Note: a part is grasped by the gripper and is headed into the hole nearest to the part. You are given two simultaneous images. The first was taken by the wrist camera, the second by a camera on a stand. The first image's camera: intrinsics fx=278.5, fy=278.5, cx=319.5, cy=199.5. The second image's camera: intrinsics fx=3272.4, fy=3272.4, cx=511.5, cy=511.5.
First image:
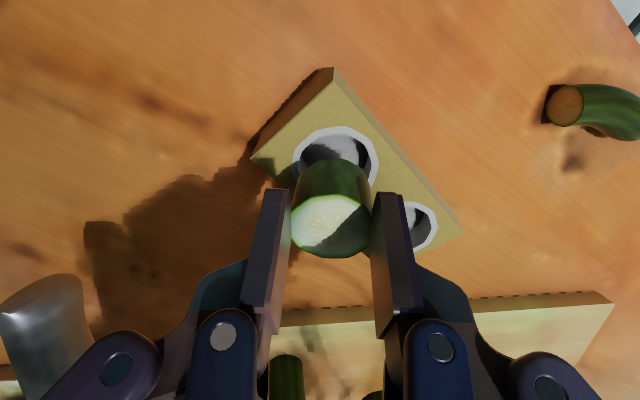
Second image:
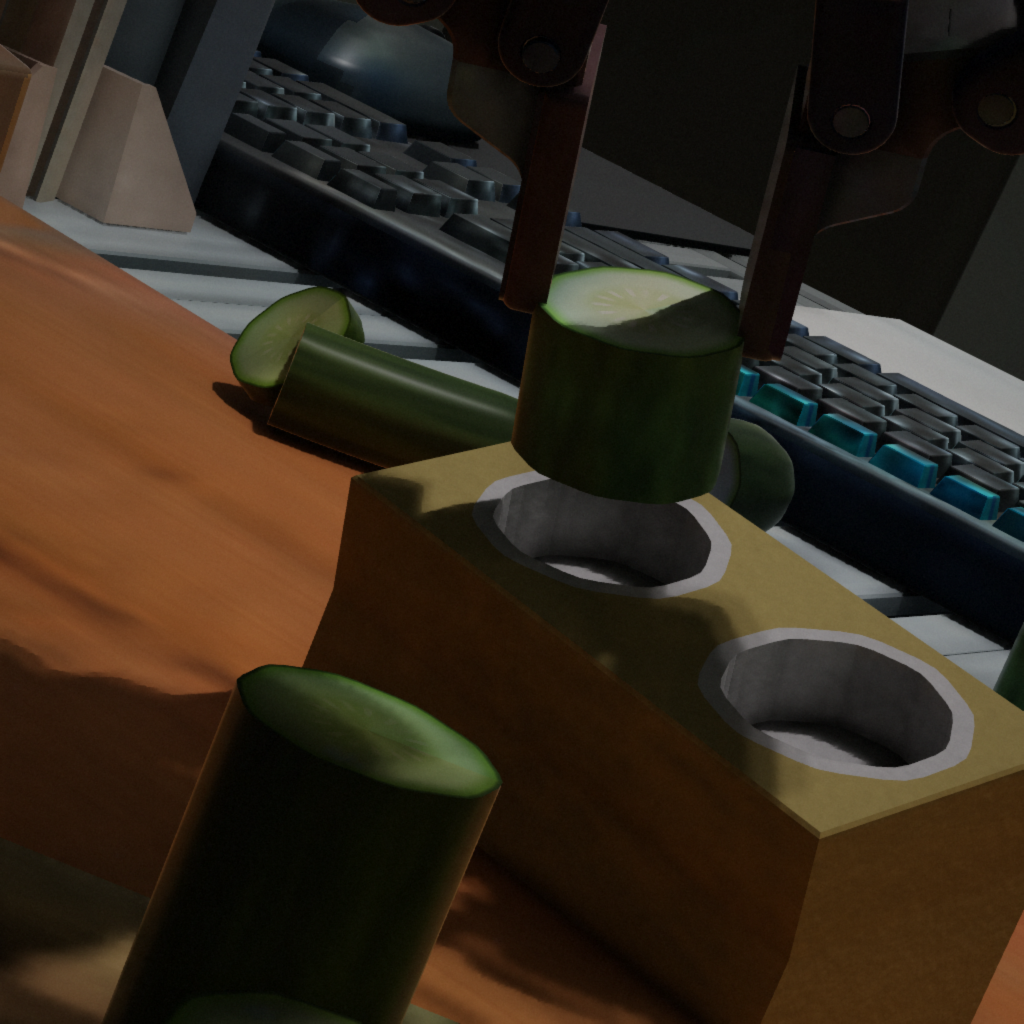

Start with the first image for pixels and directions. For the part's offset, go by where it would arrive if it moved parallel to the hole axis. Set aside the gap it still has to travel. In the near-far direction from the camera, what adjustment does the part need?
Move it nearer the camera.

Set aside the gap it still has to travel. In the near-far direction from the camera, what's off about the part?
It's too far from the camera.

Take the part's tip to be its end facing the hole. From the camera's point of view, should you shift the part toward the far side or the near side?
The near side
